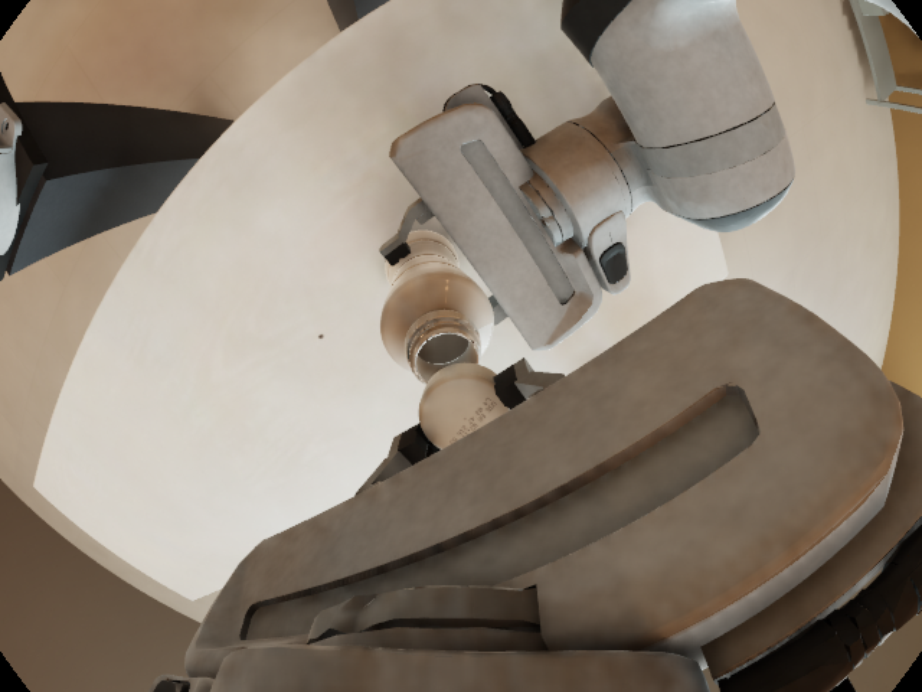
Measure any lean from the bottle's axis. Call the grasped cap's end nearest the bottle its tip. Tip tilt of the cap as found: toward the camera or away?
As found, the tip is tilted 14° away from the camera.
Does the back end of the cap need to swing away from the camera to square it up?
Yes
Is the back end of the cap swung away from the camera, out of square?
No
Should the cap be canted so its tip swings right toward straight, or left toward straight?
Left
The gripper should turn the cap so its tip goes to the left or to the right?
So the tip goes to the left.
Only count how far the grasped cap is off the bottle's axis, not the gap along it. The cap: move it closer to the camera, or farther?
Closer
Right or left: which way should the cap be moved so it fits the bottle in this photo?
left
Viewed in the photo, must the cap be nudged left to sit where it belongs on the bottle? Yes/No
Yes
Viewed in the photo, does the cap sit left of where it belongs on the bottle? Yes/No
No
